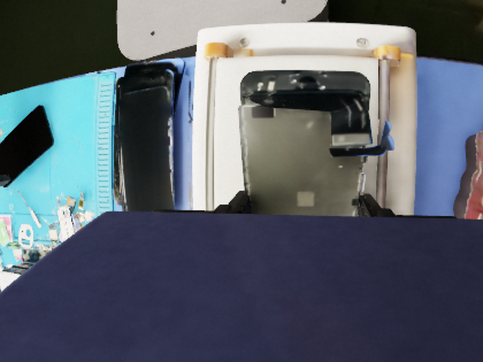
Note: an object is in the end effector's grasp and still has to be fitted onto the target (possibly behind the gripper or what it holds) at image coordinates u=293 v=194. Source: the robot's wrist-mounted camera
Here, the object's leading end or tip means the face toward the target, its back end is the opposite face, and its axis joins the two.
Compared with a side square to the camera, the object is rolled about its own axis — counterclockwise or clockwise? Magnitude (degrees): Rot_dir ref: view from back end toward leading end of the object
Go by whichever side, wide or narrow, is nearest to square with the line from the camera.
counterclockwise, 1°
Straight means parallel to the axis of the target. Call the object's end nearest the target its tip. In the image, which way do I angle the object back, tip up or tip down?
Tip down
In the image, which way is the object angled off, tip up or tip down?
Tip up
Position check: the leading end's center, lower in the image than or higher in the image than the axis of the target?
higher
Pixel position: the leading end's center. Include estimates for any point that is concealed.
[304, 194]
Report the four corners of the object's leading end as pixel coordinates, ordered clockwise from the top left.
[239, 70], [371, 71], [350, 284], [257, 283]
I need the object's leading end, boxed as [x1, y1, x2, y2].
[239, 70, 371, 284]
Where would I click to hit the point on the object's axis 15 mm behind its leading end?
[304, 210]
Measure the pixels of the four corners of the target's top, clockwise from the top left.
[216, 57], [378, 56], [369, 326], [220, 320]
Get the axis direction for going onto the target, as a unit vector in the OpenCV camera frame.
[0.02, -0.15, 0.99]
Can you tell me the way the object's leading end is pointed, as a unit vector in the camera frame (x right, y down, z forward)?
[-0.03, -0.55, 0.83]
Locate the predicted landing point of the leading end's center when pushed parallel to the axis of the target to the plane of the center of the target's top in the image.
[309, 187]
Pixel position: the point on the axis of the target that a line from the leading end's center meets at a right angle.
[284, 204]
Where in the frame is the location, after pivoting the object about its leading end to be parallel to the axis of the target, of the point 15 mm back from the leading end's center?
[302, 198]
